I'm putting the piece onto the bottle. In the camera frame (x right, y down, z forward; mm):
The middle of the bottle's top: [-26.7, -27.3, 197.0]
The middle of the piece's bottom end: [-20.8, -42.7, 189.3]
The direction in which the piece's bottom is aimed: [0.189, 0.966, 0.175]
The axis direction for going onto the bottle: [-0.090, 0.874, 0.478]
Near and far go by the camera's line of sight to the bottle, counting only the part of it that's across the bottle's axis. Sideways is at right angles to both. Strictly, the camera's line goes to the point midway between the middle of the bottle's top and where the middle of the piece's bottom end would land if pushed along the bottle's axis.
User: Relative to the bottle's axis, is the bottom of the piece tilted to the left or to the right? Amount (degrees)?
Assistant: right, 14 degrees
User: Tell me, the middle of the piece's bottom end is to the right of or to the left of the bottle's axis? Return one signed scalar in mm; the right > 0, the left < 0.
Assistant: 4.3
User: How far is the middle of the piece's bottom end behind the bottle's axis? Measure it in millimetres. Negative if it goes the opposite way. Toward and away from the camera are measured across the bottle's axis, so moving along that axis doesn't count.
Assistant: 0.2
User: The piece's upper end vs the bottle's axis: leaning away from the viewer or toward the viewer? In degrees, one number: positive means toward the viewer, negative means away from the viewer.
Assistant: -20
